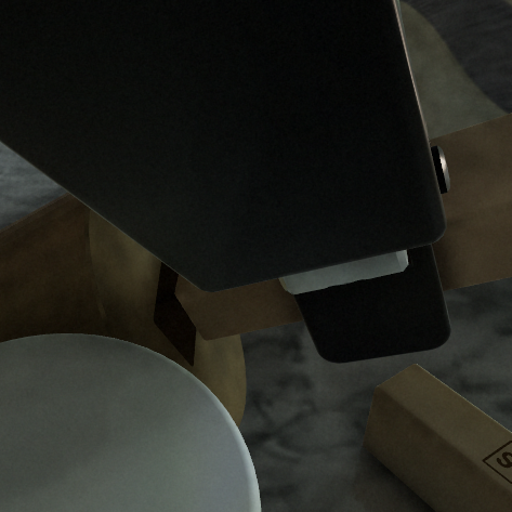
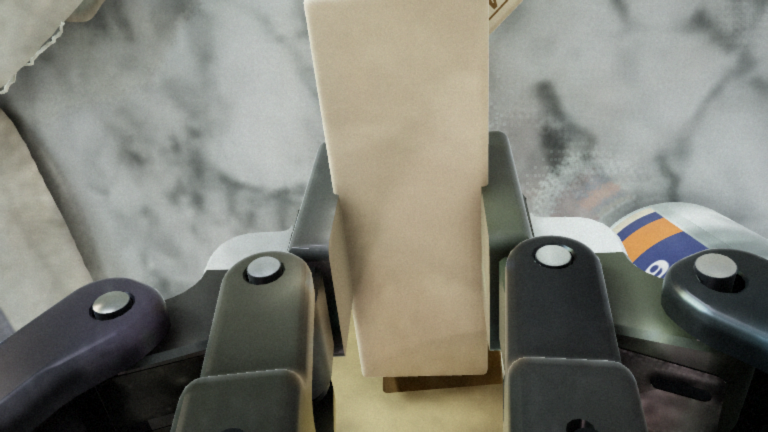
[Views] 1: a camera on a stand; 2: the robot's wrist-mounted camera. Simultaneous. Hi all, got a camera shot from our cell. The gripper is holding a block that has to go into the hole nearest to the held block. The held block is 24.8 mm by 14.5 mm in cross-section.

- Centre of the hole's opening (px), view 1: [178, 301]
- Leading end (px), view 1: [196, 277]
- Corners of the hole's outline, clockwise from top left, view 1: [164, 239], [199, 285], [193, 368], [152, 321]
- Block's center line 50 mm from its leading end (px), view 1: [467, 204]
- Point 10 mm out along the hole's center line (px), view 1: [220, 284]
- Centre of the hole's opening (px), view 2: [442, 358]
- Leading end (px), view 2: [424, 350]
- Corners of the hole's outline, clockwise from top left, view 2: [383, 335], [498, 325], [506, 383], [382, 393]
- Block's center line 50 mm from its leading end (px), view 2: [408, 135]
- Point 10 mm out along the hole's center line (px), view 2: [436, 327]
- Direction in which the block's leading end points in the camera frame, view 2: [0.09, 0.82, 0.57]
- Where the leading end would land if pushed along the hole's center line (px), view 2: [427, 366]
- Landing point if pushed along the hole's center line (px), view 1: [175, 286]
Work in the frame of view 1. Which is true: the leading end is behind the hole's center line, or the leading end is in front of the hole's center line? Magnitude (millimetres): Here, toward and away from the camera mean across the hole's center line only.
Behind, 2 mm
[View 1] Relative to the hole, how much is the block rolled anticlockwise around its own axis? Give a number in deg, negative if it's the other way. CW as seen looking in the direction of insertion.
-1
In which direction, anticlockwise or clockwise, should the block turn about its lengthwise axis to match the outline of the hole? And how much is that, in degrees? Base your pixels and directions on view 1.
Anticlockwise, 1°
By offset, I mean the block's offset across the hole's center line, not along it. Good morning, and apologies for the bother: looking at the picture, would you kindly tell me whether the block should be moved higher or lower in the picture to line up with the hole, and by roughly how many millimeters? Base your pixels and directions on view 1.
Lower, by 3 mm
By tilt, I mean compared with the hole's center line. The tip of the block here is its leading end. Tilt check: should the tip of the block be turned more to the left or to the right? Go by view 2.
right
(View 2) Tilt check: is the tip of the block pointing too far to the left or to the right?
left
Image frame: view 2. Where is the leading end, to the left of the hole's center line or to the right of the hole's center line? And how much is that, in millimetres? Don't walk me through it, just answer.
Left, 3 mm
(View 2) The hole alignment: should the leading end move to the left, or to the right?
Right
